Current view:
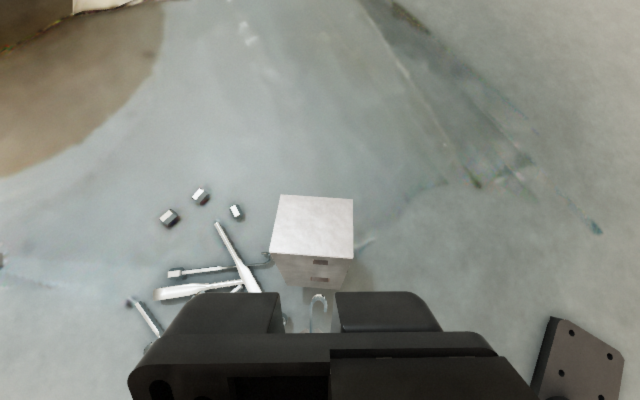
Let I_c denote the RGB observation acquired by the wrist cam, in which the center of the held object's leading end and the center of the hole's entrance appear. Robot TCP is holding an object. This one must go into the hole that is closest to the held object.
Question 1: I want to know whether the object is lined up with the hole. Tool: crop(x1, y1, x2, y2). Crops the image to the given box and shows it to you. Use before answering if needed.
crop(280, 250, 380, 350)
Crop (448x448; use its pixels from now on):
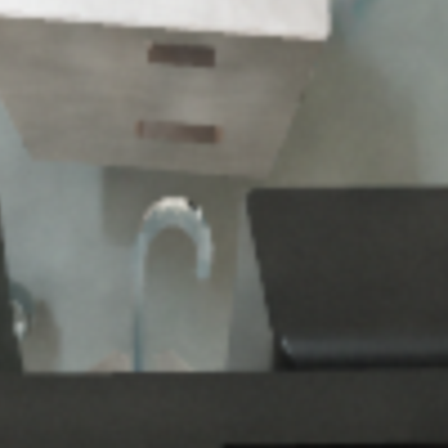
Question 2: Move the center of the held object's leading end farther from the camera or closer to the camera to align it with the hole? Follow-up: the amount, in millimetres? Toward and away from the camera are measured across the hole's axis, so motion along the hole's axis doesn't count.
Unclear from this view: probably between 8 mm closer and 5 mm farther. I'd look again from closer, or from another side.
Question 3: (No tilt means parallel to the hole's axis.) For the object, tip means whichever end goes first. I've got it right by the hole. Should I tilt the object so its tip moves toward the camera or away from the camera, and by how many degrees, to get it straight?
Tip toward the camera, 10°
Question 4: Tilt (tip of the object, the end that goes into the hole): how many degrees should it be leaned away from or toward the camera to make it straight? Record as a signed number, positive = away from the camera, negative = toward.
-10°
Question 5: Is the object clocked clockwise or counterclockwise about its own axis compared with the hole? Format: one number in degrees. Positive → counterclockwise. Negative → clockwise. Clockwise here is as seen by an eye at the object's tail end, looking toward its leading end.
-1
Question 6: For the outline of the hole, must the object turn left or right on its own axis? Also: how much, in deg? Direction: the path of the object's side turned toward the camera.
left, 1°
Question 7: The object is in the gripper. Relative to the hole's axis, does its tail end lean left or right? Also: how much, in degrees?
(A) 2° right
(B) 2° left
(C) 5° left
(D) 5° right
D
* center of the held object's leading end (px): (173, 205)
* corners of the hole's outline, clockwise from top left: (132, 119), (225, 126), (221, 144), (134, 137)
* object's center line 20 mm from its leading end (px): (174, 342)
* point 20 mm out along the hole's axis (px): (169, 265)
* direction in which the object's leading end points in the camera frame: [-0.01, -0.73, 0.68]
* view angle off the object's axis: 71°
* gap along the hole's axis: 11 mm
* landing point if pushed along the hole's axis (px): (178, 138)
